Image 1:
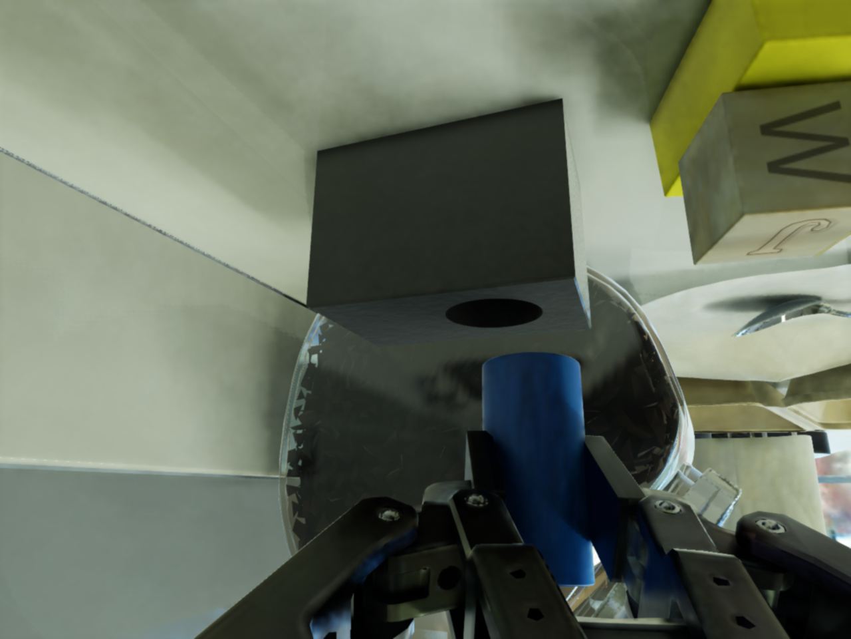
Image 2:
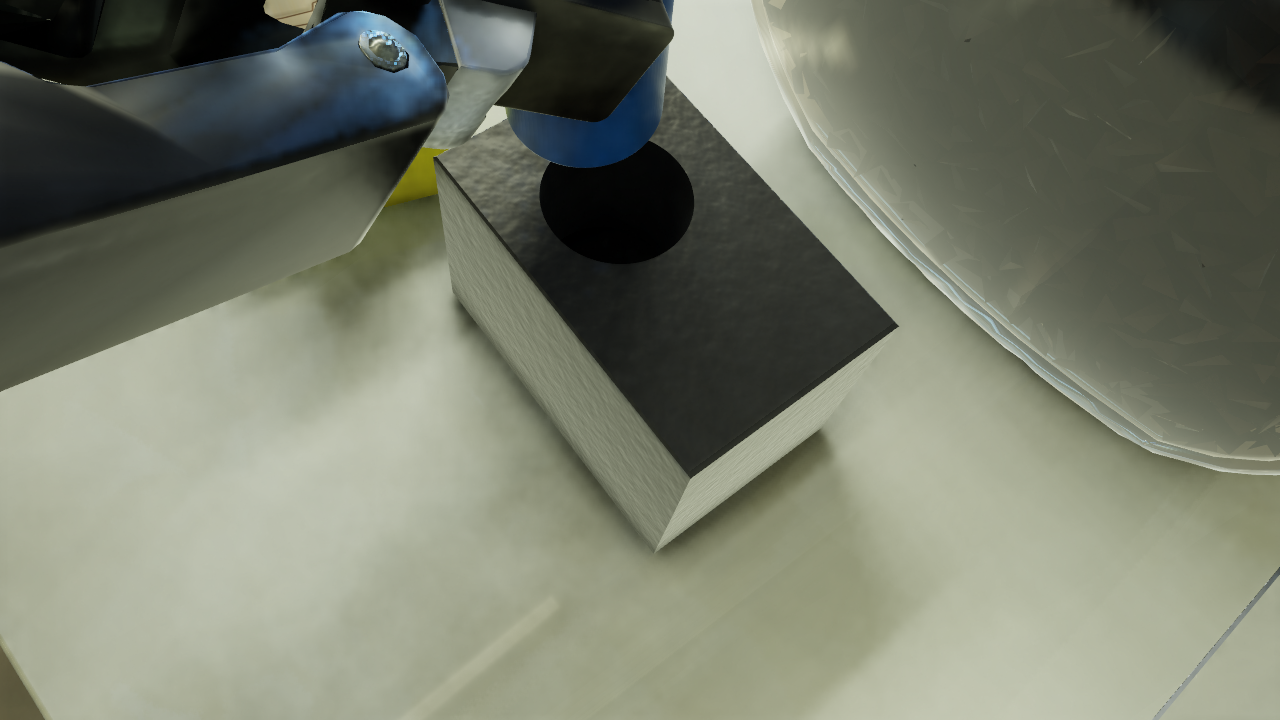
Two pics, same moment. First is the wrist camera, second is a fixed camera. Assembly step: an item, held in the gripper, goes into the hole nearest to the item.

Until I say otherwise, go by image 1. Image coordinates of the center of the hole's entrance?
(493, 314)

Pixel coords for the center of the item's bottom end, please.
(530, 366)

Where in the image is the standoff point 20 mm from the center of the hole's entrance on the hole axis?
(495, 375)

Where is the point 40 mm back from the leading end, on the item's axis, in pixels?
(535, 504)

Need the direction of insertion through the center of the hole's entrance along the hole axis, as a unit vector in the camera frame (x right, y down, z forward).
[0.01, -0.96, 0.29]

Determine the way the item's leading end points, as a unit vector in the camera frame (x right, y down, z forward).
[0.03, -0.93, 0.36]

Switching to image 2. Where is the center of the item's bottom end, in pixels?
(584, 102)

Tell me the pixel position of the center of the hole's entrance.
(617, 196)

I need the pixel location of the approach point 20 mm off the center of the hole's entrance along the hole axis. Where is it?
(626, 133)

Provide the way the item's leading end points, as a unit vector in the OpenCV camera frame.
[-0.04, 0.38, 0.92]

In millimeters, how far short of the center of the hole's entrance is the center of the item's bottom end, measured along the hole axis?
18 mm

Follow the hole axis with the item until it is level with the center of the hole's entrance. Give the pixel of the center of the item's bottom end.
(579, 160)

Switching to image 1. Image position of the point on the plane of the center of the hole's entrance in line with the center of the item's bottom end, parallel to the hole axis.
(527, 309)

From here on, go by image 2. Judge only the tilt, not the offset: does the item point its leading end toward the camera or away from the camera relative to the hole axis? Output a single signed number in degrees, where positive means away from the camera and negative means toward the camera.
3

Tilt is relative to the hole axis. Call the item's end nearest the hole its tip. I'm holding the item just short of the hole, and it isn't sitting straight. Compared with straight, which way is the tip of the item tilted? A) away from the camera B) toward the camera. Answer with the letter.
A

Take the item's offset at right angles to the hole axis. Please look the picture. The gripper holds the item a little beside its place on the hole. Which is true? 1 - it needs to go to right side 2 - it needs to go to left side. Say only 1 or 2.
1

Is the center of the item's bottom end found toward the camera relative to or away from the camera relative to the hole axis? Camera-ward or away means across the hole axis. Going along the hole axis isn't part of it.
away

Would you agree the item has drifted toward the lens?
No

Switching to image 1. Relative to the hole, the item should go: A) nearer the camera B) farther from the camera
B

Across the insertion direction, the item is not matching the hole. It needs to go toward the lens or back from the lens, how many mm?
Back from the lens, 3 mm.
